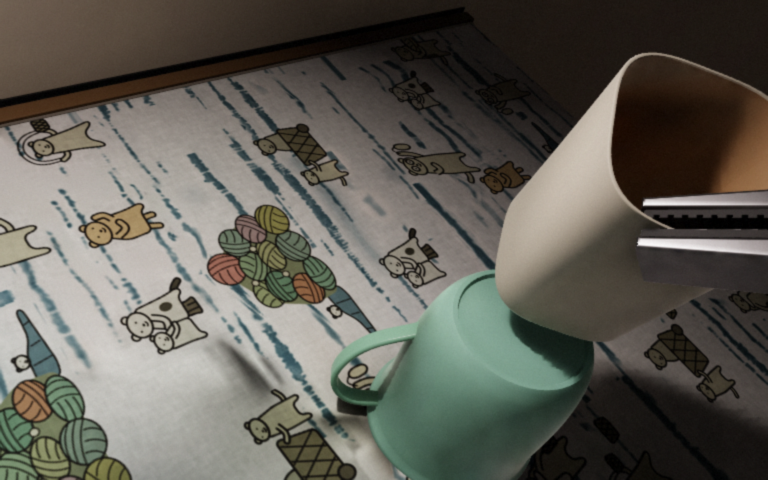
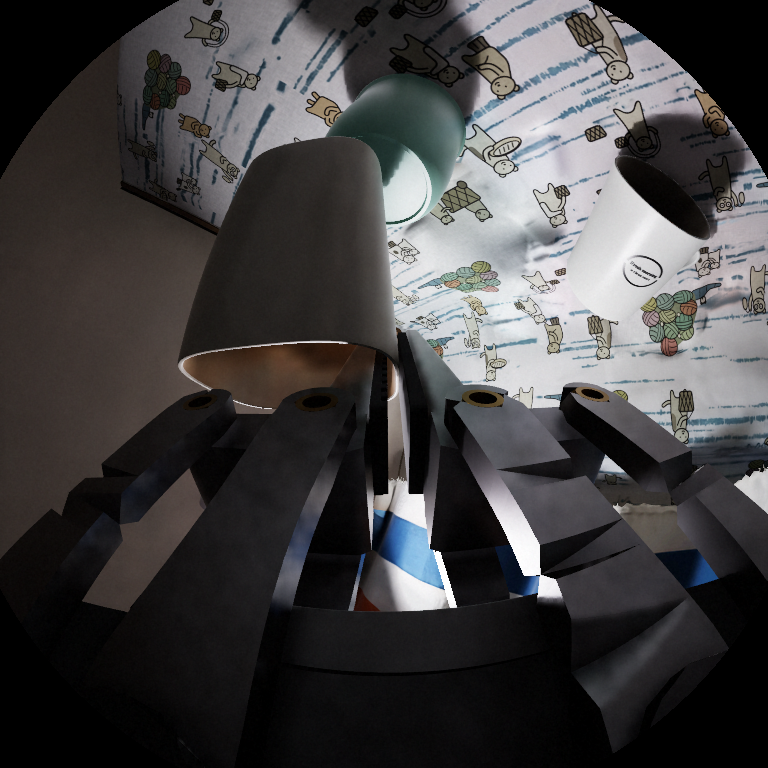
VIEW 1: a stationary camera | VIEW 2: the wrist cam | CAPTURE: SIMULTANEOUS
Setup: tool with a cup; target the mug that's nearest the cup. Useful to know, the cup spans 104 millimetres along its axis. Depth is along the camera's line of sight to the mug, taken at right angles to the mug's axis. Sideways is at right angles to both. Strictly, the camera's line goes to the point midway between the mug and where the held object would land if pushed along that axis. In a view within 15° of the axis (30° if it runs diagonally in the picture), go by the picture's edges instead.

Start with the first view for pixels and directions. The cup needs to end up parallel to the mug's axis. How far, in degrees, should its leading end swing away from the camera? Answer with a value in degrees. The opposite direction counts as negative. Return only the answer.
-16
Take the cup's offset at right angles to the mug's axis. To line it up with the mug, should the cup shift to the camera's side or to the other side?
the camera's side
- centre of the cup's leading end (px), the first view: (565, 265)
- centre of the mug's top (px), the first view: (524, 326)
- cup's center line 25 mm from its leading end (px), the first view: (592, 243)
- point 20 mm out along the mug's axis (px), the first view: (544, 300)
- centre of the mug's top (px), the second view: (374, 184)
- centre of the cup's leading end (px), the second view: (318, 191)
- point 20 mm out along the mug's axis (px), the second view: (362, 205)
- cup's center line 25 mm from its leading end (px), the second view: (312, 222)
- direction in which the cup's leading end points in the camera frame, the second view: [-0.04, -0.96, 0.29]
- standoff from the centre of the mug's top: 22 mm
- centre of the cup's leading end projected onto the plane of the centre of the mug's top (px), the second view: (333, 169)
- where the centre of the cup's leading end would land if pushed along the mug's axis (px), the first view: (543, 294)
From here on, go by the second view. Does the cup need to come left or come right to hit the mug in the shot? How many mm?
Right, 24 mm
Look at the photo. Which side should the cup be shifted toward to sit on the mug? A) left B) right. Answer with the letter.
B
